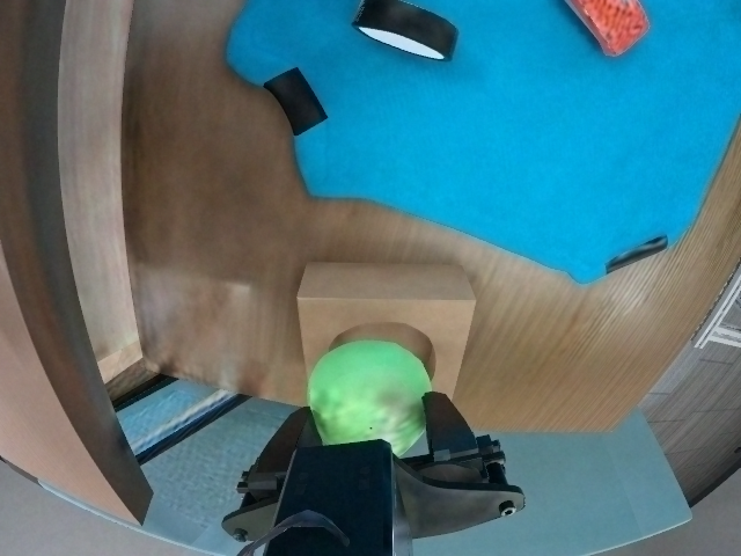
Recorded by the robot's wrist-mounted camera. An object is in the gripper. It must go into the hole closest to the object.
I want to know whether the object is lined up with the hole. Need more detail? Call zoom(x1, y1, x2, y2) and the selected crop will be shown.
zoom(290, 250, 540, 500)
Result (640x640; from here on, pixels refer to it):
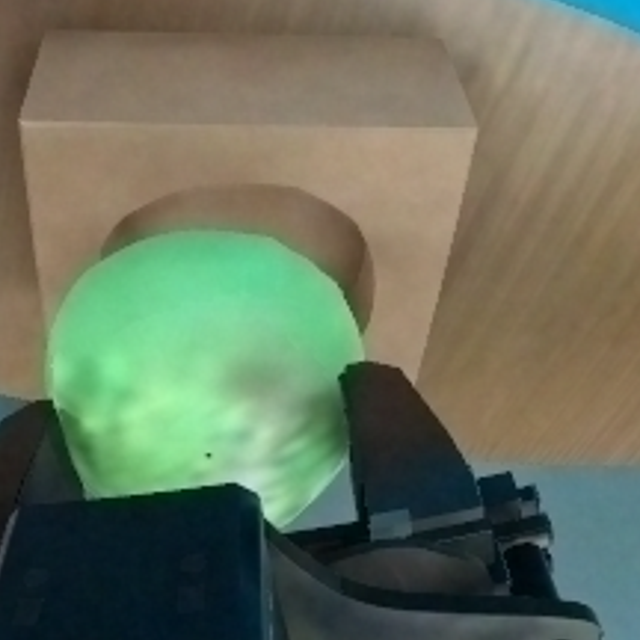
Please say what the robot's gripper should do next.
Tilt the object's tail end 23° away from the camera, pivoting on its leading end. Shift the object 6.1 mm right and 5.7 mm away from the camera. Then guide it straight in.
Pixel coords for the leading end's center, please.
(209, 381)
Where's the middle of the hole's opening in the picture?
(237, 296)
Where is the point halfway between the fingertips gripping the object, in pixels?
(210, 429)
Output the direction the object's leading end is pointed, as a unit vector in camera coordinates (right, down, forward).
[0.03, -0.15, 0.99]
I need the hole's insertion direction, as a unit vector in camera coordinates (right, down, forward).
[0.00, -0.53, 0.85]
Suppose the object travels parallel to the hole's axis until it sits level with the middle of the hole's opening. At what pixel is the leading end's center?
(209, 279)
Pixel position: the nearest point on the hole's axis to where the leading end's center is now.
(240, 399)
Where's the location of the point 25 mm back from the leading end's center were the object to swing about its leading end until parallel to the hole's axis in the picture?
(209, 488)
